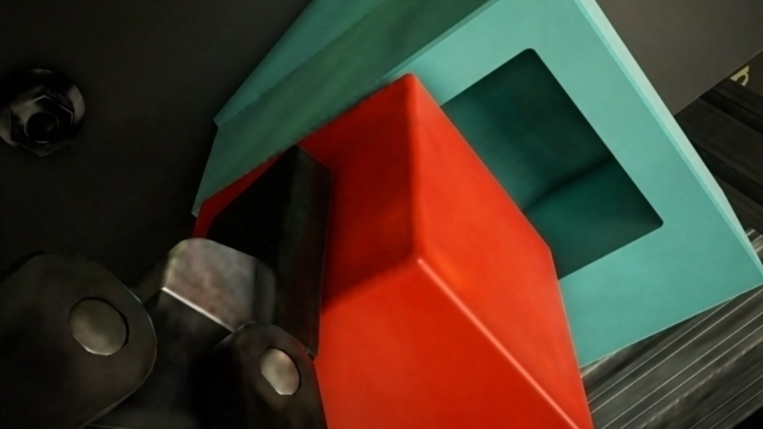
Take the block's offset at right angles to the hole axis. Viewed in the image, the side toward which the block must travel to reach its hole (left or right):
Right
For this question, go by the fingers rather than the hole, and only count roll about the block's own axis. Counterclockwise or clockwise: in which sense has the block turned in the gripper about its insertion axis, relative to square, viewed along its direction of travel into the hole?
Clockwise
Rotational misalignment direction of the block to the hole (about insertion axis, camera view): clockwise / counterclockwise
clockwise
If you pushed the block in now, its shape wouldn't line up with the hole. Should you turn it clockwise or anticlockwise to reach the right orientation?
Turn it anticlockwise.
